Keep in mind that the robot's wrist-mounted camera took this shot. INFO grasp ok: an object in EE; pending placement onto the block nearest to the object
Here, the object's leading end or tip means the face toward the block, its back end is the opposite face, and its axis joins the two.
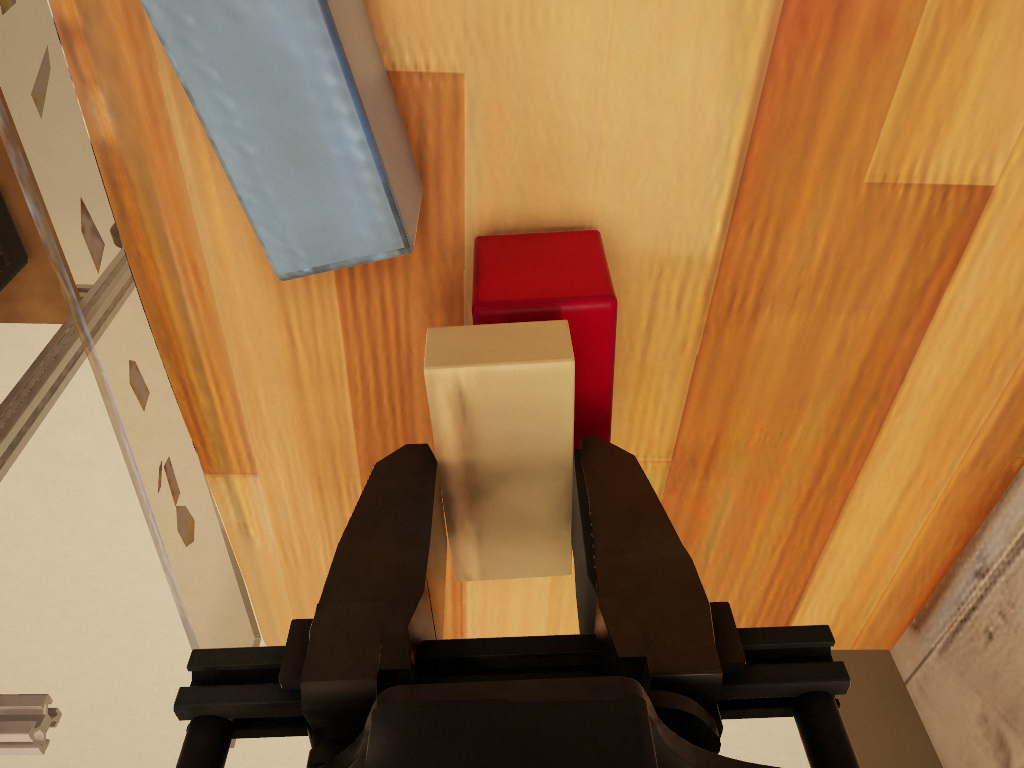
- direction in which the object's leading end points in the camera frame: [-0.04, -0.63, 0.77]

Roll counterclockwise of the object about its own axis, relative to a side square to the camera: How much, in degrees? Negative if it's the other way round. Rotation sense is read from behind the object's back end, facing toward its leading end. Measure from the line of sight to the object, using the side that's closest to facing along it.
1
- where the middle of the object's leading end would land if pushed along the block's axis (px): [504, 407]
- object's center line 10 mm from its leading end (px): [506, 477]

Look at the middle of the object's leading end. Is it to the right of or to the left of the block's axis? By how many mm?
left, 9 mm

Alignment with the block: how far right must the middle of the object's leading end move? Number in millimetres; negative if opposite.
9
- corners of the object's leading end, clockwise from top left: [426, 325], [567, 317], [565, 531], [456, 538]
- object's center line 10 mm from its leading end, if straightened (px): [505, 476]

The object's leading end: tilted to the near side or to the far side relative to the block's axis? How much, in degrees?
0°

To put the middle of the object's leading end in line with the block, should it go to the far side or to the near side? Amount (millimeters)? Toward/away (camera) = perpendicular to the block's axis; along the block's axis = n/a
far side, 4 mm

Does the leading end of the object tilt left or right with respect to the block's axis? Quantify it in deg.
left, 1°
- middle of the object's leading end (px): [504, 441]
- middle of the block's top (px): [547, 420]
